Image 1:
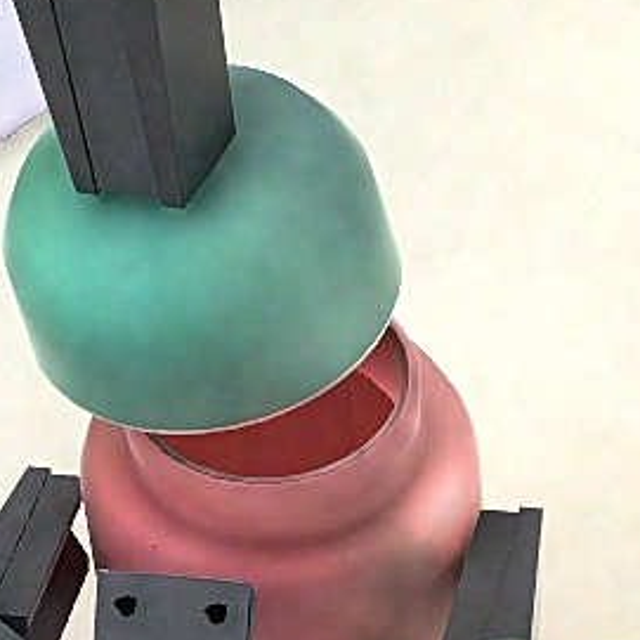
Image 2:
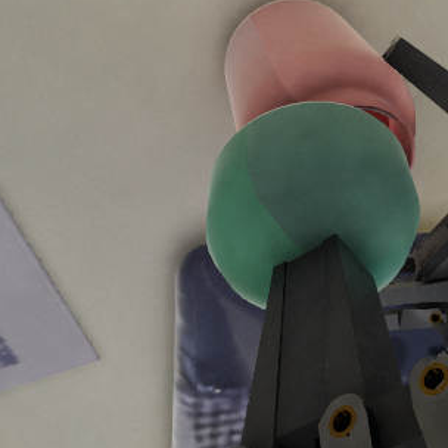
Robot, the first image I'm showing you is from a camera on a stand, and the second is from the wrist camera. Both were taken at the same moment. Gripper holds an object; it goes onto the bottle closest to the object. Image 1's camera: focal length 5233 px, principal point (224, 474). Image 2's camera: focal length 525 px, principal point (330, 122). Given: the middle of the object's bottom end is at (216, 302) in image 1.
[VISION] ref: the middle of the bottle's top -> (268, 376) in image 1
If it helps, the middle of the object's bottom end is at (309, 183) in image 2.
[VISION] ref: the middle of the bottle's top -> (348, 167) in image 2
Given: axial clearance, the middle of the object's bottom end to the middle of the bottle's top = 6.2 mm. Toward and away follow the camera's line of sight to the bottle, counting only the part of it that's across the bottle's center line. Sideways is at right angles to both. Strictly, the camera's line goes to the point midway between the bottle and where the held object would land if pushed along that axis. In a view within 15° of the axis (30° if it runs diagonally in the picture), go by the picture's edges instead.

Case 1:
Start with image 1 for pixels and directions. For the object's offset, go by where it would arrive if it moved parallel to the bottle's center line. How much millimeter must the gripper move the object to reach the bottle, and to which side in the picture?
8.1 mm to the right
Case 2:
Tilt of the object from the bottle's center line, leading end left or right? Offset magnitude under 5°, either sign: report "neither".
right
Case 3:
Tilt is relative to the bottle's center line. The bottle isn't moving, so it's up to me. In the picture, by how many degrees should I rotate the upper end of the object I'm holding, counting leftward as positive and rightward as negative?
-8°
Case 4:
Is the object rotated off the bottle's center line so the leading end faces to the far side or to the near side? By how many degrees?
5° to the near side
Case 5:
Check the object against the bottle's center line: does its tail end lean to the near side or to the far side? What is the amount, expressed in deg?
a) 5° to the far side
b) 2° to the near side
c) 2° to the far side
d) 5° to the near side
a
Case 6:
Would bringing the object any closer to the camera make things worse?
No
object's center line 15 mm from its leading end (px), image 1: (198, 247)
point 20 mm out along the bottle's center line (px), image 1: (260, 306)
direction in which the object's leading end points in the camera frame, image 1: [0.23, 0.67, 0.70]
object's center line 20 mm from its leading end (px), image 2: (313, 219)
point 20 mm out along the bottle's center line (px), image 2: (363, 195)
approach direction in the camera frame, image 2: [-0.24, -0.43, 0.87]
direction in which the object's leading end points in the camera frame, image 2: [-0.11, -0.52, 0.85]
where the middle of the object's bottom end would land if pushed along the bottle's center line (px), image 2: (305, 174)
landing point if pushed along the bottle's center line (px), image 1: (219, 323)
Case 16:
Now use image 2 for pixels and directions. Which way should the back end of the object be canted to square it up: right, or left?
It should be canted right.
